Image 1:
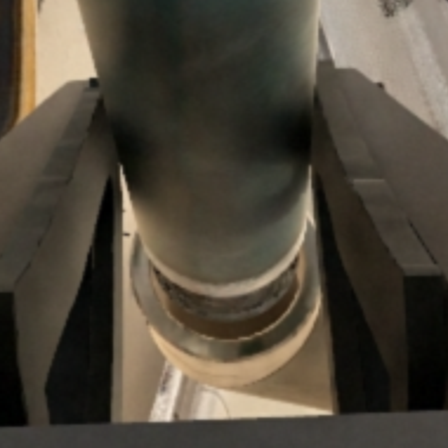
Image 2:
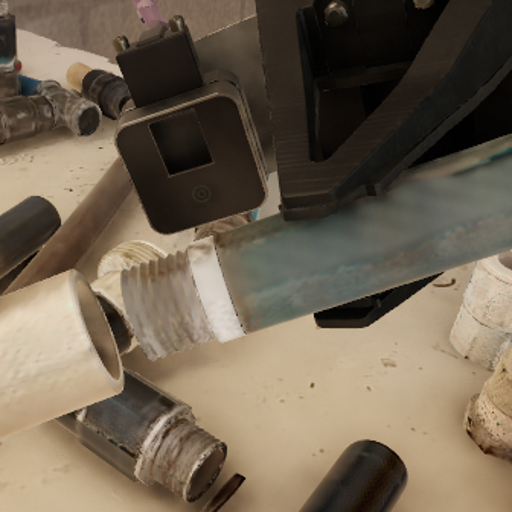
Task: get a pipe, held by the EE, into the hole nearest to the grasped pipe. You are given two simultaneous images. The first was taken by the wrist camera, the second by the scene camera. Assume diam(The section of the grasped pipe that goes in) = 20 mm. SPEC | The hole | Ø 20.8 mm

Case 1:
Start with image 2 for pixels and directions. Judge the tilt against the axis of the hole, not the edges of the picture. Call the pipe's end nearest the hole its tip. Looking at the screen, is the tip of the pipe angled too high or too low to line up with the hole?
Too high

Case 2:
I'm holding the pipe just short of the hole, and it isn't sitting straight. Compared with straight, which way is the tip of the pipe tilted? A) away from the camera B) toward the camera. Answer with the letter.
A

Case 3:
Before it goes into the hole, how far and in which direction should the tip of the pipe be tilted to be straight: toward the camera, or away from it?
5° toward the camera
